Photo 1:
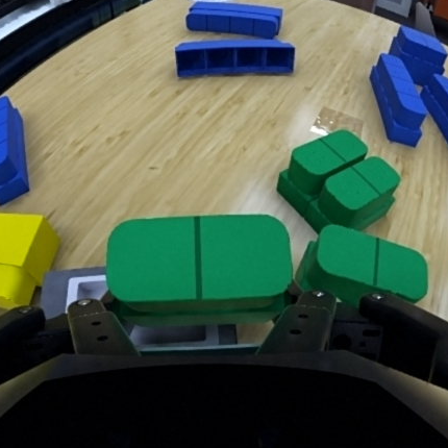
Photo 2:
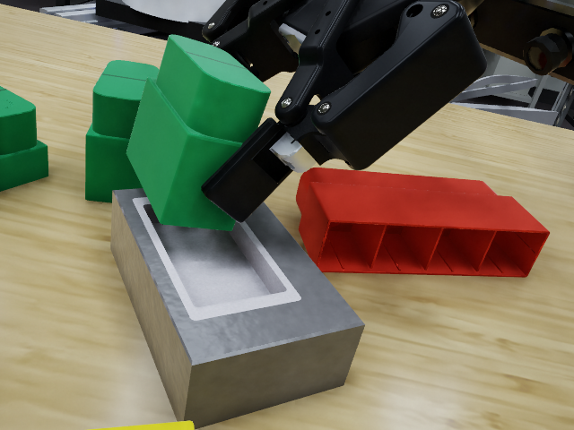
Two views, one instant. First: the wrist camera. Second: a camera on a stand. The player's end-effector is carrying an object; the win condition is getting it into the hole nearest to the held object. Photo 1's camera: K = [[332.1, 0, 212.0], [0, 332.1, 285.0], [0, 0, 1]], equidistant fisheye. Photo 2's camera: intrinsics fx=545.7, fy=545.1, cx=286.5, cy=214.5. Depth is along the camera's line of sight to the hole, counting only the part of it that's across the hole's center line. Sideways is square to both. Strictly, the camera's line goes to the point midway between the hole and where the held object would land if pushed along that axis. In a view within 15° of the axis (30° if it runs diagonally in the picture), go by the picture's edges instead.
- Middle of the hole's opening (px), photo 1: (136, 310)
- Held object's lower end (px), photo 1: (202, 293)
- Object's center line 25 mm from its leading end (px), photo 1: (201, 280)
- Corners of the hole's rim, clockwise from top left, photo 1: (78, 282), (201, 272), (206, 340), (72, 347)
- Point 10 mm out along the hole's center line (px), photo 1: (132, 302)
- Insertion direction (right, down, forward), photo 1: [0.02, 0.42, 0.91]
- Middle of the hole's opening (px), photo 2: (210, 244)
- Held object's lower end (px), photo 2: (175, 189)
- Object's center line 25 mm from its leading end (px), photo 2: (192, 137)
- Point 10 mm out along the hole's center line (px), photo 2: (213, 224)
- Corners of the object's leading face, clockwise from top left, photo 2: (125, 152), (188, 162), (233, 231), (160, 224)
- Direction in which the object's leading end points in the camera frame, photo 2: [-0.36, 0.85, 0.39]
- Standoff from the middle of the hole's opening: 6 mm
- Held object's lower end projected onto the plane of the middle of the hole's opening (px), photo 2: (174, 202)
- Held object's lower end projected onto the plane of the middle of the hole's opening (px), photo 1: (203, 298)

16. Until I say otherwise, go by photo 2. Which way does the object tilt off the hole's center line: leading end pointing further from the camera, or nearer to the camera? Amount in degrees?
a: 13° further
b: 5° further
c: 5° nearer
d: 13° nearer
c

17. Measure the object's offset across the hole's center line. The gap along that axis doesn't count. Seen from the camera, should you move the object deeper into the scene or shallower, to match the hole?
Shallower

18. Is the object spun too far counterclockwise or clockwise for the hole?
Clockwise

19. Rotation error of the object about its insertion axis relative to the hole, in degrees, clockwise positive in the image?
+2
